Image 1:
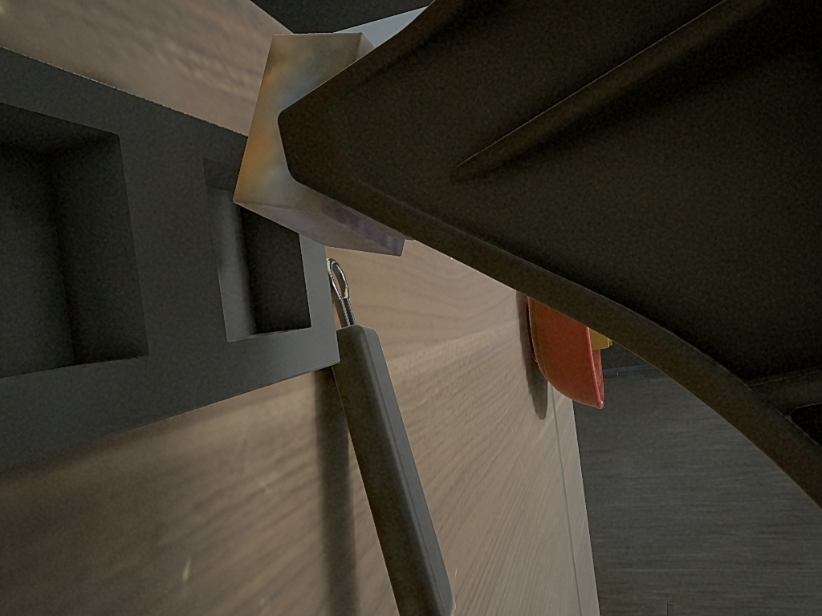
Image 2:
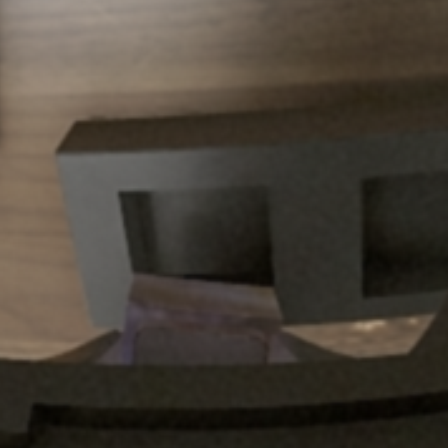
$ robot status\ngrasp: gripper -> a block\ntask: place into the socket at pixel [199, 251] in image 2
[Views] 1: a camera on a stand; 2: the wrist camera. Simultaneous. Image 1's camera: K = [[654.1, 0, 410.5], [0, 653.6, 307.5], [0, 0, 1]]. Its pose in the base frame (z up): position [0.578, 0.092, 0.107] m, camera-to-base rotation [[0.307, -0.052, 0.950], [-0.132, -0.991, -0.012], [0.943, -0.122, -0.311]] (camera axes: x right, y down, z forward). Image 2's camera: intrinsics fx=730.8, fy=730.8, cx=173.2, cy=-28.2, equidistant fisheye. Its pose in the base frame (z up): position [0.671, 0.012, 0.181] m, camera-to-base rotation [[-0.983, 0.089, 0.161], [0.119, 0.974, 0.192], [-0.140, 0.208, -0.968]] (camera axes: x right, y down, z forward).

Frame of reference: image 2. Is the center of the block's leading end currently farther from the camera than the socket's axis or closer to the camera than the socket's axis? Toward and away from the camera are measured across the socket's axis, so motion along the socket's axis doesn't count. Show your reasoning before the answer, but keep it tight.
Image 2: leading end at (194, 342), socket at (199, 251)
Image 1: leading end at (301, 150), socket at (263, 252)
Let g be the gap along the axis, d the offset away from image 2's camera, and s the offset to the right in image 2
s ≈ 3.0 mm
In image 2 it looks 21.7 mm out along the axis: 0.56 g + 0.83 d - 0.01 s = 21.7
In image 1 it looks 11.2 mm out along the axis: 0.87 g + 0.18 d - 0.47 s = 11.2
Solving: g = 10.6 mm, d = 19.1 mm
Answer: farther
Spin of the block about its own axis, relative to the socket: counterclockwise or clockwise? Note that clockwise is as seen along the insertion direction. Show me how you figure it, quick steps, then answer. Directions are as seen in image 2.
Across its leading end, its midline runs from (126, 334) to (262, 348)
Matched to the socket, that would run from (126, 347) to (263, 335)
So it's rolled about 13° clockwise
Answer: clockwise
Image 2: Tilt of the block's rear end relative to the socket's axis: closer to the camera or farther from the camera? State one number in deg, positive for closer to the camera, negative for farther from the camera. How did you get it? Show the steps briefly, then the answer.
Leading end at (194, 342)
10 mm back along its center line: (194, 360)
If it were straight, that would be at (189, 370)
The difference has a component of 9.4 px closer to the camera
At about 3.18 px/mm, that's 9.4 / 3.18 = 3.0 mm
Its rear end leans asin(3.0 / 10) = 17° that way, so its leading end points farther from the camera
Answer: 17
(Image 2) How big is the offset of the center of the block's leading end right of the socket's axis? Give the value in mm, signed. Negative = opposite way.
3.0
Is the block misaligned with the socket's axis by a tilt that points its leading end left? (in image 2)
yes
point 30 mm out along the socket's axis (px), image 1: (401, 229)
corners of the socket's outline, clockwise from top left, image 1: (202, 157), (291, 181), (311, 327), (227, 342)
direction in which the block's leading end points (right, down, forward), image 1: [-0.89, -0.16, 0.43]
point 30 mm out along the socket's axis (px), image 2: (182, 333)
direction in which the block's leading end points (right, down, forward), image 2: [0.02, 0.08, 1.00]
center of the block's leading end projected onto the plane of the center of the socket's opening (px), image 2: (199, 314)
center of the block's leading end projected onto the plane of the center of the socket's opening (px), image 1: (255, 160)
